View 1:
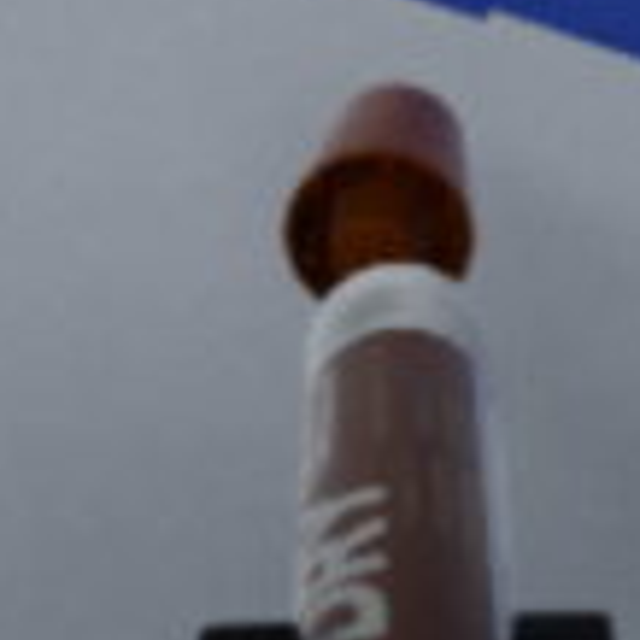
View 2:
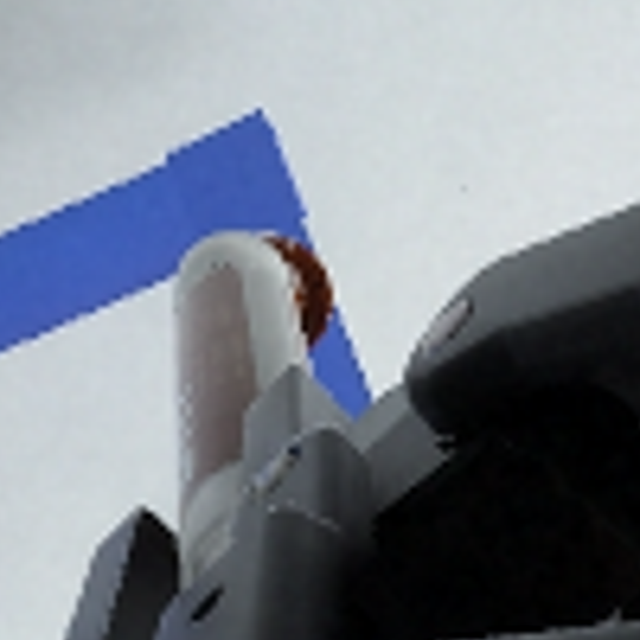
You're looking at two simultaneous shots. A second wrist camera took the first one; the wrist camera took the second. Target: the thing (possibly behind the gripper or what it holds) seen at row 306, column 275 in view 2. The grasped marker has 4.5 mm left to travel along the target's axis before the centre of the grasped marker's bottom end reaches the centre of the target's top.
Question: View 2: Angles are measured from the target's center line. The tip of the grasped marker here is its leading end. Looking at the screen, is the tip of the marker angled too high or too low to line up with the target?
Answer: Too high
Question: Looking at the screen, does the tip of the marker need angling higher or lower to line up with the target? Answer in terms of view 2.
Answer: Lower
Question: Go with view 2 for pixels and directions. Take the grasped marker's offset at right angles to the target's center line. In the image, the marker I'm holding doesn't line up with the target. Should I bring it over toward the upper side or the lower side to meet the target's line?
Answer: lower
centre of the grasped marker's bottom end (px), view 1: (399,347)
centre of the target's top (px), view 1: (373,260)
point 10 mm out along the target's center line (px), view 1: (364,306)
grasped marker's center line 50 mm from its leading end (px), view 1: (404,577)
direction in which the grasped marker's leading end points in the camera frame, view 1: [0.00, -0.28, 0.96]
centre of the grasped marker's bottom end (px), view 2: (231,289)
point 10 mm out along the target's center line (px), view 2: (279,319)
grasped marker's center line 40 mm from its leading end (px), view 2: (244,388)
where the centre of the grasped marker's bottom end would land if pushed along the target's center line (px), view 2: (230,283)
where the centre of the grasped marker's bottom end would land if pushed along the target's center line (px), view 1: (403,326)
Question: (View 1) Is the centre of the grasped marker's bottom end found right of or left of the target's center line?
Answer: right
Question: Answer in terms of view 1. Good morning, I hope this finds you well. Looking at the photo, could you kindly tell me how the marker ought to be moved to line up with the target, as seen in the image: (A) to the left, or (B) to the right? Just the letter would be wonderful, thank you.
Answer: A
